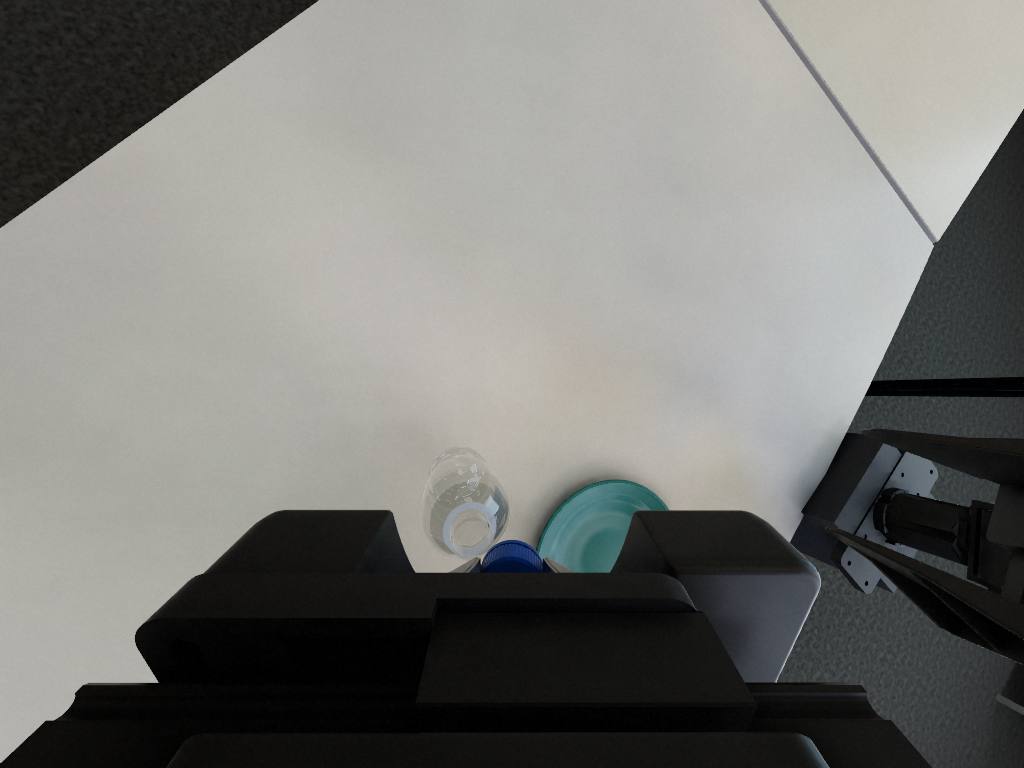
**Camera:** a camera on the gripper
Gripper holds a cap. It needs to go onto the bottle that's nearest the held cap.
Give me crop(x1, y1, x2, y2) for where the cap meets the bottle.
crop(420, 480, 600, 660)
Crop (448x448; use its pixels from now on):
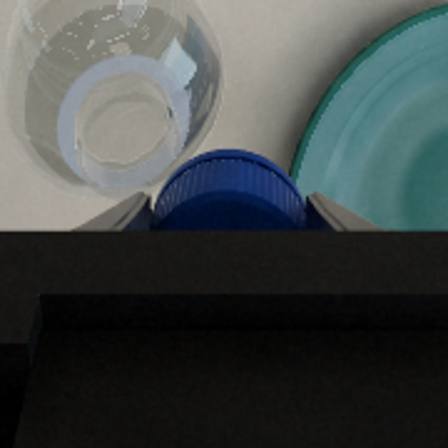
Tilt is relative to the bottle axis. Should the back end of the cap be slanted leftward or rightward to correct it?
It should be slanted rightward.
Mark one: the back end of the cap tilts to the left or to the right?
left
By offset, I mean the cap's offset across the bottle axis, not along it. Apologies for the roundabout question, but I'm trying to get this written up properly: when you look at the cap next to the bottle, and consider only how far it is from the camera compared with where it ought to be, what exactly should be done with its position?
Move it closer to the camera
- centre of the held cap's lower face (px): (230, 227)
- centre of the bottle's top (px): (130, 146)
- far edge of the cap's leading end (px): (252, 304)
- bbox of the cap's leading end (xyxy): [151, 148, 309, 306]
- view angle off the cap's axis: 31 deg
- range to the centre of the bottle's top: 19.2 cm
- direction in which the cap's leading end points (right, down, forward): [0.03, 0.01, 1.00]
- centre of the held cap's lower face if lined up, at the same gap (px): (147, 224)
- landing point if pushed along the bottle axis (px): (199, 151)
